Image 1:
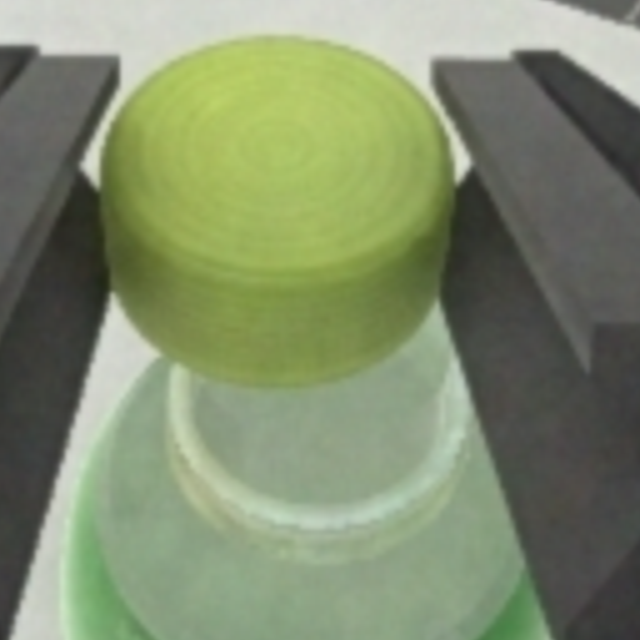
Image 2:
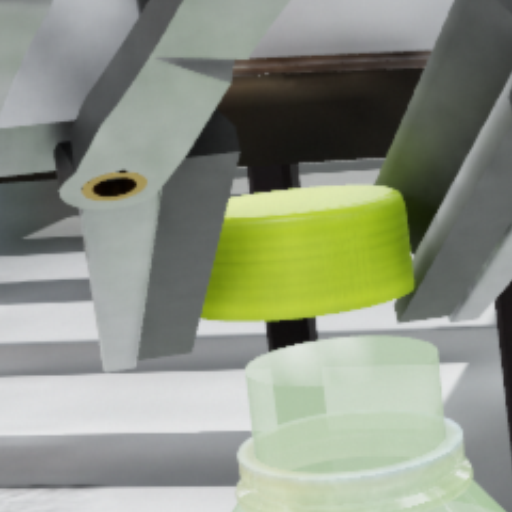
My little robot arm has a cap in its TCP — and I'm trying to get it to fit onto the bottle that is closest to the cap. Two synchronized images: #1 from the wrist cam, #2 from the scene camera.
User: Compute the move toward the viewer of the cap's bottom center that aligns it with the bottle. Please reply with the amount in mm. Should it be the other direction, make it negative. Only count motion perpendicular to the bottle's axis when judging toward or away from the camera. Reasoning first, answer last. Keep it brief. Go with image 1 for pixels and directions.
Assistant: Image 1: bottom at (276, 247), bottle at (320, 323)
Image 2: bottom at (300, 296), bottle at (341, 359)
Let g be the gap along the axis, d the offset away from image 1's camera, and s the offset to the right in image 1
s ≈ -4.2 mm
In image 1 it looks 6.6 mm out along the axis: 0.58 g + 0.81 d + 0.02 s = 6.6
In image 2 it looks 8.8 mm out along the axis: 0.97 g + 0.24 d + 0.05 s = 8.8
Solving: g = 8.8 mm, d = 1.9 mm
So: 1.9
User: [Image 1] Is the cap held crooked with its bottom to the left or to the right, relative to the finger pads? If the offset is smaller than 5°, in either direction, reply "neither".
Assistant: neither
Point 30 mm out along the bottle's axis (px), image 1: (331, 94)
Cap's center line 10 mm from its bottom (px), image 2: (292, 222)
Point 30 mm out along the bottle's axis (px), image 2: (317, 134)
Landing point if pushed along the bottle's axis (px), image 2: (307, 361)
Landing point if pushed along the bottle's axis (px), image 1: (276, 305)
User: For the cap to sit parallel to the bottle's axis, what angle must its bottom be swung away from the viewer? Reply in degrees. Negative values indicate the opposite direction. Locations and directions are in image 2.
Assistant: 2
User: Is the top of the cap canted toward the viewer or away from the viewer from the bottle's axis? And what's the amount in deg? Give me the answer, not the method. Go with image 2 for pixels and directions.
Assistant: Away, 2°
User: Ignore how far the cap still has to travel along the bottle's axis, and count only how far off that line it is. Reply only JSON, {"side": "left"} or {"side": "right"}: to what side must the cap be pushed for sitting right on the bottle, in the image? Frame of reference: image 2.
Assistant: {"side": "right"}
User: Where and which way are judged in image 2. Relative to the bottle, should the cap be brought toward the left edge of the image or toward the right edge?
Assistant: It should be brought toward the right edge.
